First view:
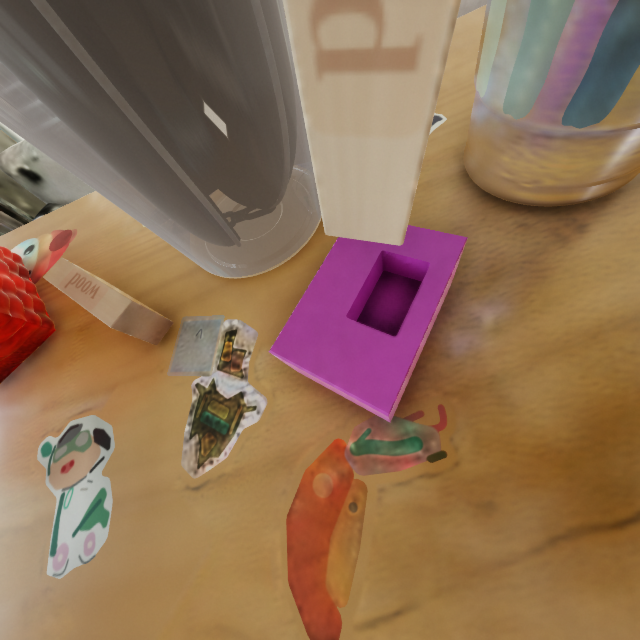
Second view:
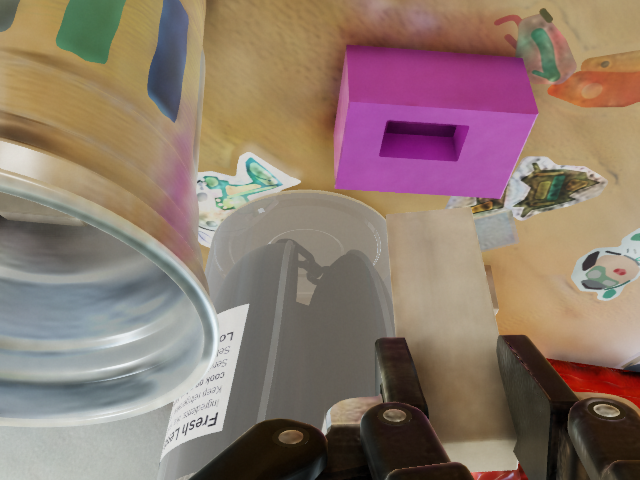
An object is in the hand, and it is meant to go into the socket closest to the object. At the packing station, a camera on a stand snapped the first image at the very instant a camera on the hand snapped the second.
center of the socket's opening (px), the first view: [388, 290]
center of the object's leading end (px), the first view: [376, 191]
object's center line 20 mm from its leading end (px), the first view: [385, 60]
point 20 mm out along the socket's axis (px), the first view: [386, 248]
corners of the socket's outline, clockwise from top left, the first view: [381, 250], [431, 262], [395, 337], [345, 317]
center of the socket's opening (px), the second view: [423, 141]
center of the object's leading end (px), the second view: [428, 227]
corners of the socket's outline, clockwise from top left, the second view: [386, 120], [469, 125], [457, 161], [378, 156]
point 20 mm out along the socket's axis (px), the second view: [429, 185]
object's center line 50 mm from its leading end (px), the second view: [448, 363]
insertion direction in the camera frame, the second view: [0.00, -0.78, 0.62]
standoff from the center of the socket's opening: 35.3 mm
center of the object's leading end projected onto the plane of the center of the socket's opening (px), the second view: [417, 145]
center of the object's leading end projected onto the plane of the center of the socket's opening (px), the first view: [383, 284]

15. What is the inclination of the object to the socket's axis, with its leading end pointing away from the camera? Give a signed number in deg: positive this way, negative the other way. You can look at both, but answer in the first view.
+2

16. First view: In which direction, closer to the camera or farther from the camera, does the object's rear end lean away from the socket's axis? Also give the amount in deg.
closer, 2°

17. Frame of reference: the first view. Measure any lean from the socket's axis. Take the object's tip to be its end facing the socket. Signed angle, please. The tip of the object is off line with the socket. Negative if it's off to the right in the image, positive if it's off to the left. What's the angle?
7°

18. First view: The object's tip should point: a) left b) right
b

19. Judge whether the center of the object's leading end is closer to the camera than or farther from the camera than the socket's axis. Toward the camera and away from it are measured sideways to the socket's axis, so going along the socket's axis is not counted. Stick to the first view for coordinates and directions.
farther

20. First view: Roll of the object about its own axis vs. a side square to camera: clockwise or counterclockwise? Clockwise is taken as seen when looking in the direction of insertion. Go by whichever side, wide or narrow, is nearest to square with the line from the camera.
clockwise

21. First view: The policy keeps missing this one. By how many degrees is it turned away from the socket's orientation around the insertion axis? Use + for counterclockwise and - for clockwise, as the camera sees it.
13°

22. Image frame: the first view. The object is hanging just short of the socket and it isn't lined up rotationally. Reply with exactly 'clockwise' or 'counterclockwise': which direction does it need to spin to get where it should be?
clockwise

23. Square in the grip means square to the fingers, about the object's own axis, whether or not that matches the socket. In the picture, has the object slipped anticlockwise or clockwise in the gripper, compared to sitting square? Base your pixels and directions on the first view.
anticlockwise

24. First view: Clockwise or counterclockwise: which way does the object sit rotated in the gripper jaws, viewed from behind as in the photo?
Counterclockwise
